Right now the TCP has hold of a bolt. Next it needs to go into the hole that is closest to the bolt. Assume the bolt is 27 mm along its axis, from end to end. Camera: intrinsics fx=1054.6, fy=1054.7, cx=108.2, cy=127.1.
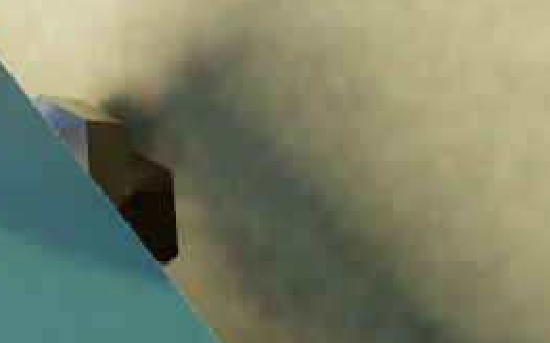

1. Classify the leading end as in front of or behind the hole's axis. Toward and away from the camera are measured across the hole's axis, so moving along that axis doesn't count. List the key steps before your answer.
Leading end at [84, 167], hole at [118, 219]
Gap along the axis ≈ 2.5 mm
Pushed straight in, it lands at [104, 168]
Its miss has a component of 16.4 px away from the viewer
Scale that way ≈ 9.07 px/mm
Offset = 16.4 / 9.07 = 1.8 mm
Final answer: behind
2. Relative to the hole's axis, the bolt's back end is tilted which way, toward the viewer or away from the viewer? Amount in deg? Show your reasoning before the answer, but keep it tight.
If it were straight, the bolt would be seen about 42° from end-on
It's seen about 42° from end-on
Its back end leans 42 - 42 = 0°
Final answer: 0 degrees
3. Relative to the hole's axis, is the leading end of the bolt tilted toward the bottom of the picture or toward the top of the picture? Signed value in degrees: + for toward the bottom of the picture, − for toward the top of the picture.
0
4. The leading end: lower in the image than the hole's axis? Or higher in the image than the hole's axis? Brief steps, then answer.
Leading end at [84, 167], hole at [118, 219]
Gap along the axis ≈ 2.5 mm
Pushed straight in, it lands at [104, 168]
Its miss has a component of 50.6 px toward the top of the picture
Scale that way ≈ 12.03 px/mm
Offset = 50.6 / 12.03 = 4.2 mm
Final answer: higher
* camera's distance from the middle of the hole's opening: 8.7 cm
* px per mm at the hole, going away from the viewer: 9.2
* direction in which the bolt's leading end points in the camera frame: [0.66, 0.07, 0.75]
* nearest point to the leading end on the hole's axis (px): [98, 219]
